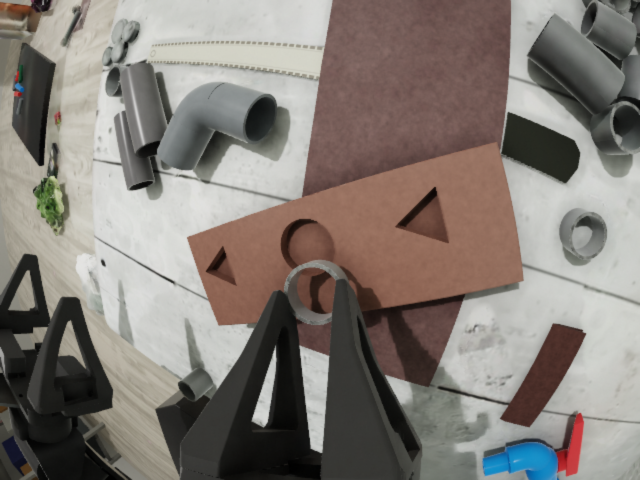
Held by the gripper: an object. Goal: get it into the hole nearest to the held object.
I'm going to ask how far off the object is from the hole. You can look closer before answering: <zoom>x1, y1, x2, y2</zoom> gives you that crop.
<zoom>200, 180, 430, 410</zoom>
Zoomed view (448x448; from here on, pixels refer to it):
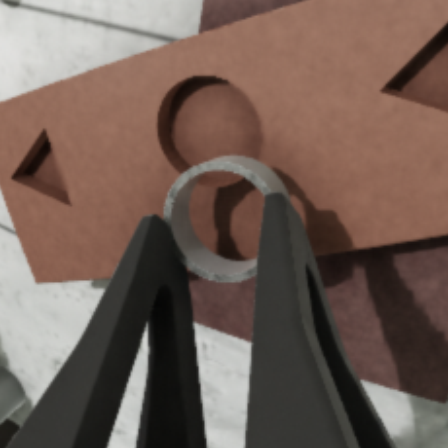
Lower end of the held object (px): (235, 212)
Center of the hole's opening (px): (207, 132)
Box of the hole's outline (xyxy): [157, 75, 261, 187]
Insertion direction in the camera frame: [0.37, -0.23, 0.90]
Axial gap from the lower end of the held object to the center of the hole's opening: 11.2 mm
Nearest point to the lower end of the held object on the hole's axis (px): (187, 144)
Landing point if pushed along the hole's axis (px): (252, 196)
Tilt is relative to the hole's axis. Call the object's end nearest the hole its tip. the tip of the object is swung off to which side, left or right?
left
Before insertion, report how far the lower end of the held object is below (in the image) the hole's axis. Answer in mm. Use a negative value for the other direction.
15.5
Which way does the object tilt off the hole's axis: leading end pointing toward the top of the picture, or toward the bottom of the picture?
Down
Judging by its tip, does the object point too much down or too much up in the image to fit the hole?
down
